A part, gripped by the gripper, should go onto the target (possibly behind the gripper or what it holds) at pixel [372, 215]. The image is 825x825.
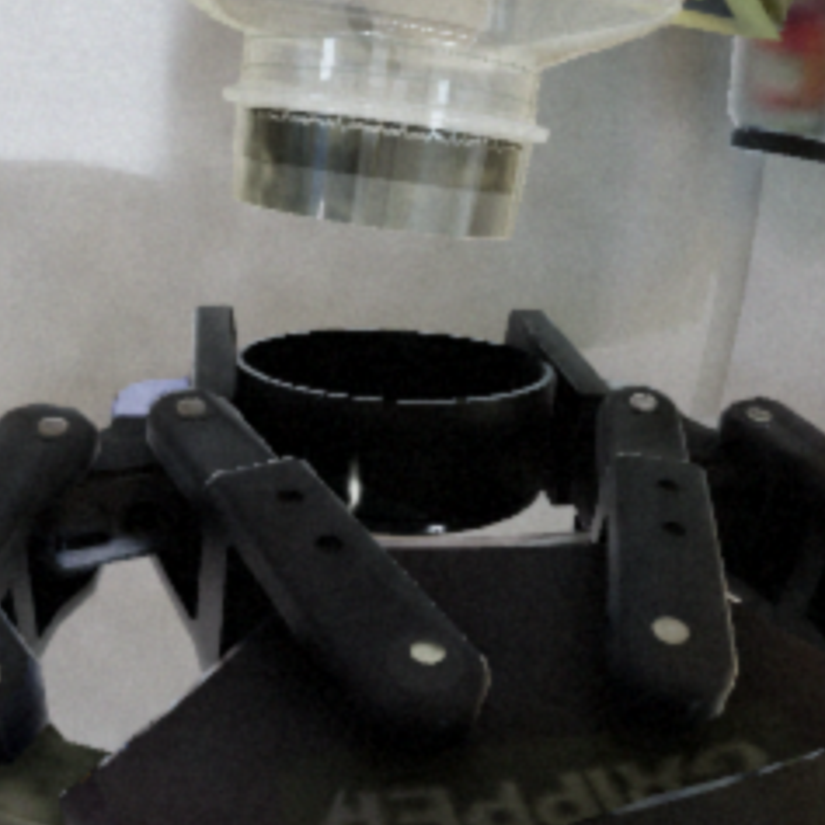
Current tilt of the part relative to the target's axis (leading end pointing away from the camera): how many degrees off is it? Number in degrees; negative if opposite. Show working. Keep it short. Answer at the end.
Leading end at [394, 359]
20 mm back along its center line: [385, 471]
If it were straight, that would be at [373, 469]
The difference has a component of 0.8 px nearer to the camera
At about 2.06 px/mm, that's 0.8 / 2.06 = 0.4 mm
Its back end leans asin(0.4 / 20) = 1° that way, so its leading end points further from the camera
=> 1
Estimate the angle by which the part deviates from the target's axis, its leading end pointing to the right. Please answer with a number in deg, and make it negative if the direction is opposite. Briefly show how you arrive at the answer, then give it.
Leading end at [394, 359]
20 mm back along its center line: [385, 471]
If it were straight, that would be at [373, 469]
The difference has a component of 12.2 px to the right
At about 5.74 px/mm, that's 12.2 / 5.74 = 2.1 mm
Its back end leans asin(2.1 / 20) = 6° that way, so its leading end points to the left
=> -6
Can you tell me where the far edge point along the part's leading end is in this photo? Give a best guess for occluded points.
[396, 329]
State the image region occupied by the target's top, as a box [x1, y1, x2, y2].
[231, 194, 511, 240]
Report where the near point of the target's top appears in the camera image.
[366, 228]
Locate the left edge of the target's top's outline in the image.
[232, 195]
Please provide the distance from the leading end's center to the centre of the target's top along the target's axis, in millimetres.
22.8
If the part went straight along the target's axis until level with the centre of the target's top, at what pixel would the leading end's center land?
[415, 224]
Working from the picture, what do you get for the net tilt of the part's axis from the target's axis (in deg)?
6
